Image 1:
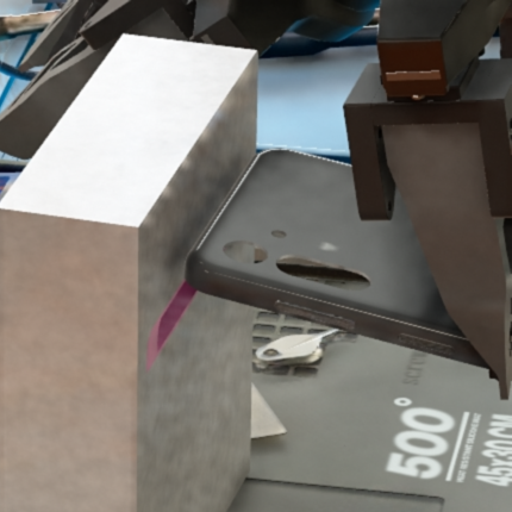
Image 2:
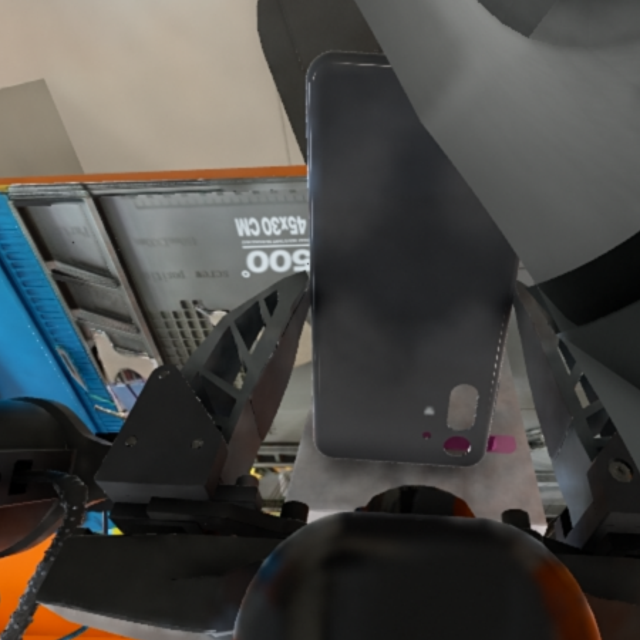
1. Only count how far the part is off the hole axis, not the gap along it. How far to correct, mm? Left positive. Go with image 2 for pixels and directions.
-7.0 mm
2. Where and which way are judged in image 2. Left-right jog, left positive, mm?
-7.0 mm
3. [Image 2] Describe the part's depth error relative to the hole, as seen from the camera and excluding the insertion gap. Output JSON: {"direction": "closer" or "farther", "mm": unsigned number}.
{"direction": "closer", "mm": 14.5}
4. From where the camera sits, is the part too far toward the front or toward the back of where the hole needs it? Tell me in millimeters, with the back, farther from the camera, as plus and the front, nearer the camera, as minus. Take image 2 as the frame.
-14.5 mm
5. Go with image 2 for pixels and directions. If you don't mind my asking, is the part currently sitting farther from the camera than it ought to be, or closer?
closer
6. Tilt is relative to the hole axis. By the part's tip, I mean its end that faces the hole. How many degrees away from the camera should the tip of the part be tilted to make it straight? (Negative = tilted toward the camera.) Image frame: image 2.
8°
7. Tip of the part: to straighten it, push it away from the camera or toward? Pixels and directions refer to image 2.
Away
